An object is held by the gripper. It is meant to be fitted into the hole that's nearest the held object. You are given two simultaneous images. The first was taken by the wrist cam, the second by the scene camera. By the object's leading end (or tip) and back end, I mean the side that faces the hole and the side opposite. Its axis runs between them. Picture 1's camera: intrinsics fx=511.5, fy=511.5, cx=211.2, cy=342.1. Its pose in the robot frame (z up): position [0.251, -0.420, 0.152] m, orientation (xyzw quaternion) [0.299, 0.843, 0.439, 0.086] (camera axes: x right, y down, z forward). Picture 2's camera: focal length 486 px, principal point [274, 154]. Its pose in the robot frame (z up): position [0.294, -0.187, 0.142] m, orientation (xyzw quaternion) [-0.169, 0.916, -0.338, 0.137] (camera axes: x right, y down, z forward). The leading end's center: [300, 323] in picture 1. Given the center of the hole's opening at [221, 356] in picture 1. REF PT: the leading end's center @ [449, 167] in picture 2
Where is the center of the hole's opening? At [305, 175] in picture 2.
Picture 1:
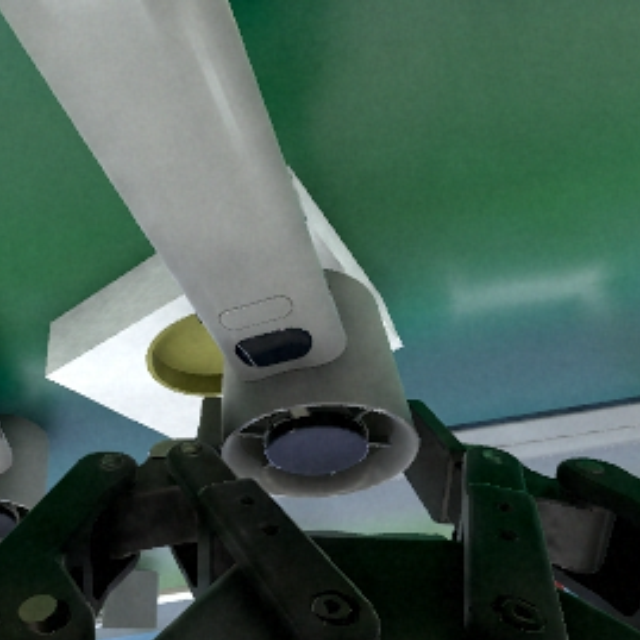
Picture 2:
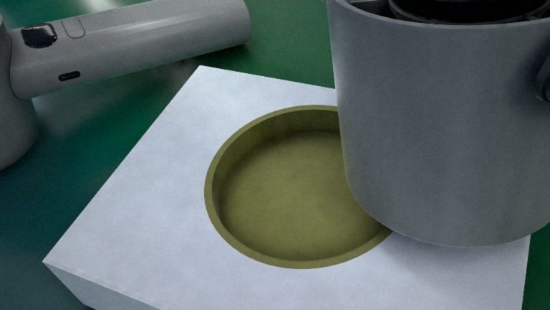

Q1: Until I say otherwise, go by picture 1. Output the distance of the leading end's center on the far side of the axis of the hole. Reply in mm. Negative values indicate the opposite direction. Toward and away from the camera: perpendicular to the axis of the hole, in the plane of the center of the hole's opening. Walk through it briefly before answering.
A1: Picture 1: leading end at [300, 323], hole at [221, 356]
Picture 2: leading end at [449, 167], hole at [305, 175]
Let g be the gap along the axis, d the offset away from picture 1's camera, and s the offset to the right in picture 1
s ≈ 32.6 mm
In picture 1 it looks -7.5 mm out along the axis: 0.82 g + 0.57 d - 0.05 s = -7.5
In picture 2 it looks -3.3 mm out along the axis: 0.64 g - 0.47 d - 0.61 s = -3.3
Solving: g = 8.9 mm, d = -23.1 mm
Answer: -23.1

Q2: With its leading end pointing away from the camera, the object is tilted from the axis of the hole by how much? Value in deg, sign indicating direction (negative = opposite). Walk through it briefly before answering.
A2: If it were straight, the object would be seen about 53° from end-on
It's seen about 48° from end-on
Its back end leans 53 - 48 = 5° towards the camera, so its leading end points away from the camera
Answer: +5

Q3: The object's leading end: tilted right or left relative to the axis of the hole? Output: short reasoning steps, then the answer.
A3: Leading end at [300, 323]
50 mm back along its center line: [315, 445]
If it were straight, that would be at [336, 449]
The difference has a component of 20.2 px left
At about 3.34 px/mm, that's 20.2 / 3.34 = 6.0 mm
Its back end leans asin(6.0 / 50) = 7° that way, so its leading end points right
Answer: right

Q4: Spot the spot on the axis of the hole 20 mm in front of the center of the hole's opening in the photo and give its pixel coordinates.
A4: [227, 398]

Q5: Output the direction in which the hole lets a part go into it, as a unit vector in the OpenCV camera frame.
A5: [-0.12, -0.79, 0.60]

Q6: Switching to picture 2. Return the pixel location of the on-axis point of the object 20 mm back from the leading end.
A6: [456, 105]

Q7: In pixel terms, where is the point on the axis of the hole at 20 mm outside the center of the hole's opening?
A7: [299, 128]

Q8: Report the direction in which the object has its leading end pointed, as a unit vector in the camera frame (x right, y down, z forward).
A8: [0.15, 0.77, 0.63]

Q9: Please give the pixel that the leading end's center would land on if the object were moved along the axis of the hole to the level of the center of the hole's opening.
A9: [445, 188]

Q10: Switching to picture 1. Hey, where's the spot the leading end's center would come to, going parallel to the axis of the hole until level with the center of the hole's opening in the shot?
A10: [294, 305]

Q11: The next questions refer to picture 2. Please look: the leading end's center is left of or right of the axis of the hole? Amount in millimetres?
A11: 39.6 mm right
